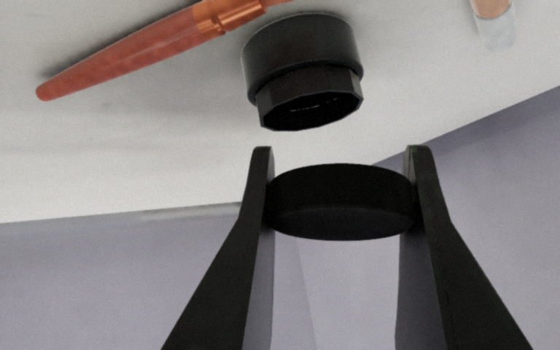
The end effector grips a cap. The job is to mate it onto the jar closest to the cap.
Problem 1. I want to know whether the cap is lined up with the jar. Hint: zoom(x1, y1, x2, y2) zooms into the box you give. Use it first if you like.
zoom(190, 10, 450, 270)
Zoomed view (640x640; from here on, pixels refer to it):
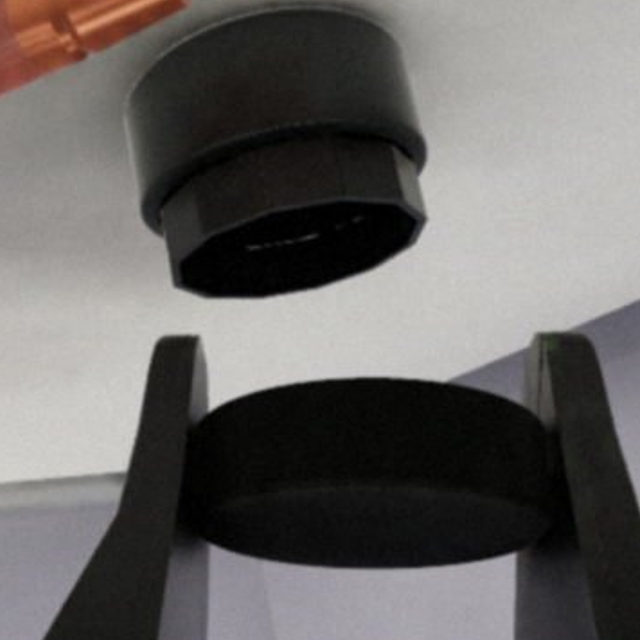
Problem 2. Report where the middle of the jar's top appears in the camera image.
(296, 253)
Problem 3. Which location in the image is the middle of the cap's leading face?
(365, 440)
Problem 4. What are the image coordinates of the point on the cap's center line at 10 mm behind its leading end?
(366, 511)
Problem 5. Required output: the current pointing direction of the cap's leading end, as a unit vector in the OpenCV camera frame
[0.04, -0.93, 0.35]
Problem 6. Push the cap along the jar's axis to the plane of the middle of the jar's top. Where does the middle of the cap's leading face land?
(316, 215)
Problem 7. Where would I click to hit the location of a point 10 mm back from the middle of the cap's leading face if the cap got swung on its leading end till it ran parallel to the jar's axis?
(380, 512)
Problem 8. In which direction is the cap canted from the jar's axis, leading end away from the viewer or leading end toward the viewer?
Away
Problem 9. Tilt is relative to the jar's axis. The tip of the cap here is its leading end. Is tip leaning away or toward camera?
away
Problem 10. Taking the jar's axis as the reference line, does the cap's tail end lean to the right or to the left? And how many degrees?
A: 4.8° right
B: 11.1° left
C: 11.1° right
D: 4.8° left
B
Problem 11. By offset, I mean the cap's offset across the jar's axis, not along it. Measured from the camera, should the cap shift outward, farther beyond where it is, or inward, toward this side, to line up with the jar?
Outward
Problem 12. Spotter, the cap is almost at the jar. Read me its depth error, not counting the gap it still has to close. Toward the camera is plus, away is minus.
+14.1 mm
